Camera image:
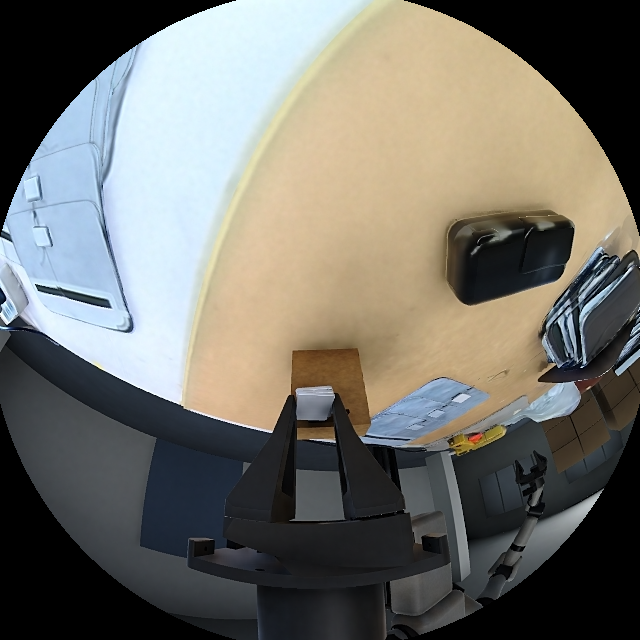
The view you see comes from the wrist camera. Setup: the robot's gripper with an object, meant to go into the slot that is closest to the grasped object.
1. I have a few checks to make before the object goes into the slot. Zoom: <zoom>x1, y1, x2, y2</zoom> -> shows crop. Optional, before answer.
<zoom>250, 350, 390, 490</zoom>
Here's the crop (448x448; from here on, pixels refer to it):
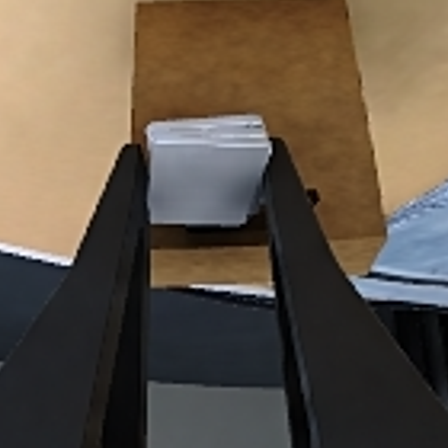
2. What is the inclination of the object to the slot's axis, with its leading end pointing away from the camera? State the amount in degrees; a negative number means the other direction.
-3
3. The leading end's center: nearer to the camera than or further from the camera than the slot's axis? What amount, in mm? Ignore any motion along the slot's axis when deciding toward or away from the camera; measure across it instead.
0.8 mm nearer
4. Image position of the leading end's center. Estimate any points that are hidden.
(208, 214)
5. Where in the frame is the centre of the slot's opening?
(253, 212)
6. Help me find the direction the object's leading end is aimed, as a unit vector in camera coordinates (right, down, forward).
[-0.01, 0.76, 0.65]
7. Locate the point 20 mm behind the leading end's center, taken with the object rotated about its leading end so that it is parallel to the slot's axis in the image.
(206, 175)
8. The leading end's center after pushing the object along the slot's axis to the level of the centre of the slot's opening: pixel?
(208, 214)
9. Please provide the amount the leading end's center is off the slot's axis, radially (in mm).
9.5
